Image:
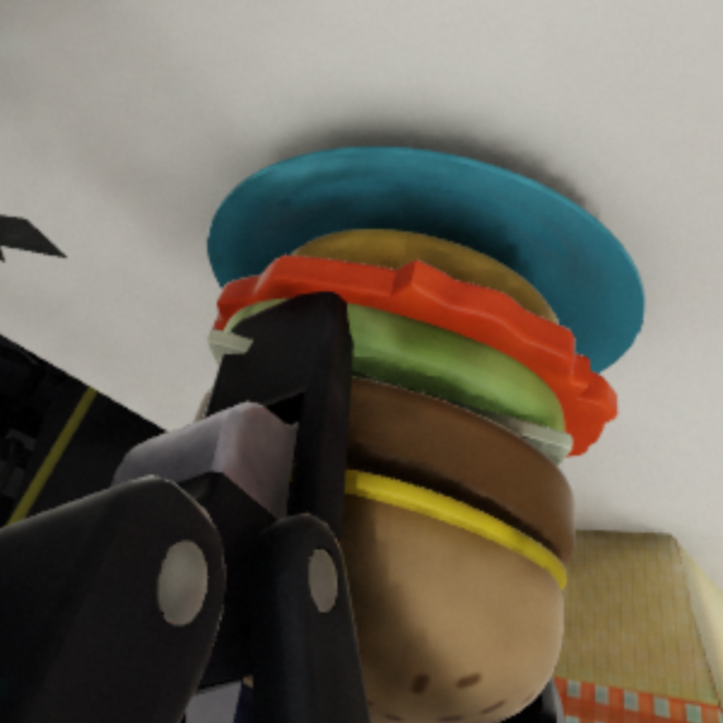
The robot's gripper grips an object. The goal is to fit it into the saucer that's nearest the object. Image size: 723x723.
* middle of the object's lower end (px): (415, 307)
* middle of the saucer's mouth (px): (416, 305)
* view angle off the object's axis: 61°
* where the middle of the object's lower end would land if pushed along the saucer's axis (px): (418, 294)
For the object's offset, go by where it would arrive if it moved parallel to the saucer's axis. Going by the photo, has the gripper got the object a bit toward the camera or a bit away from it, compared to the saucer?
A bit toward the camera, 5.2 mm.
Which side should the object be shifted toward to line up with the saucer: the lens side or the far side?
the far side
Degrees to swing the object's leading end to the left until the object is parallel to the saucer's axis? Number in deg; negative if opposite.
2
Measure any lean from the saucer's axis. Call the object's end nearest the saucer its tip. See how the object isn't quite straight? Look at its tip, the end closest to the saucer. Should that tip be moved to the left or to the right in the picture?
Left
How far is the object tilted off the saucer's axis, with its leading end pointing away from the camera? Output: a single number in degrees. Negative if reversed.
-1
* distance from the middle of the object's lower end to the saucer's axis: 5.2 mm
